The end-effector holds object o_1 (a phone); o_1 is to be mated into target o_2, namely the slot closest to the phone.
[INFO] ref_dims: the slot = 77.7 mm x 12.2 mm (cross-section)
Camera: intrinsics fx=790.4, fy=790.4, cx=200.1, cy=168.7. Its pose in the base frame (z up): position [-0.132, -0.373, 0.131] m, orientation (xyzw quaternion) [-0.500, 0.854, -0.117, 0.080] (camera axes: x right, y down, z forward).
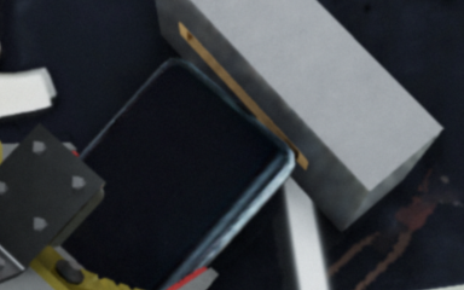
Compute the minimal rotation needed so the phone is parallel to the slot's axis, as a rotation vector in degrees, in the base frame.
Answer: [5, 1, -8]
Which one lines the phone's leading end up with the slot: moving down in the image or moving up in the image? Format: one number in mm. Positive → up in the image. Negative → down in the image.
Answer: 2.8
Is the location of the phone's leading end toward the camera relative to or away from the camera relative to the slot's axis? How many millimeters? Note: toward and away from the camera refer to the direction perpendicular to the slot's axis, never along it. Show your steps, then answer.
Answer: Leading end at (238,104), slot at (241,94)
Gap along the axis ≈ 4.6 mm
Pushed straight in, it lands at (246,98)
Its miss has a component of 1.1 px toward the camera
Scale that way ≈ 0.58 px/mm
Offset = 1.1 / 0.58 = 1.9 mm
Answer: 1.9 mm toward
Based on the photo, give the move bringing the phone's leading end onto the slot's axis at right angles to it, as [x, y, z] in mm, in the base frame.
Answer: [3.1, 0.6, -1.1]
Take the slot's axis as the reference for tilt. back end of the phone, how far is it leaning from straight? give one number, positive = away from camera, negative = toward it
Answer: +3°
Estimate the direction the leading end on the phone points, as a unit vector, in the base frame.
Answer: [0.32, -0.94, 0.09]
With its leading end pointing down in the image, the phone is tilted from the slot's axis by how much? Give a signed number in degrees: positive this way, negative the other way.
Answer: -9
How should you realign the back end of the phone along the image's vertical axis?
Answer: Tilt it up
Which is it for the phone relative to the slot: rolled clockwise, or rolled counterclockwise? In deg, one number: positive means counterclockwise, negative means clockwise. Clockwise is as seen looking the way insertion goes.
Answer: -1
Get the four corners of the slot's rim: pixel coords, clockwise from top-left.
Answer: (186,29), (299,152), (297,160), (187,41)
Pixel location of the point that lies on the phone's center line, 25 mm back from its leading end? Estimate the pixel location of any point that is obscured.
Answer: (201,145)
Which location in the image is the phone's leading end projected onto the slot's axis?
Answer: (233,100)
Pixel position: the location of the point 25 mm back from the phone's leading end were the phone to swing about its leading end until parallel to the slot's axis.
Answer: (195,138)
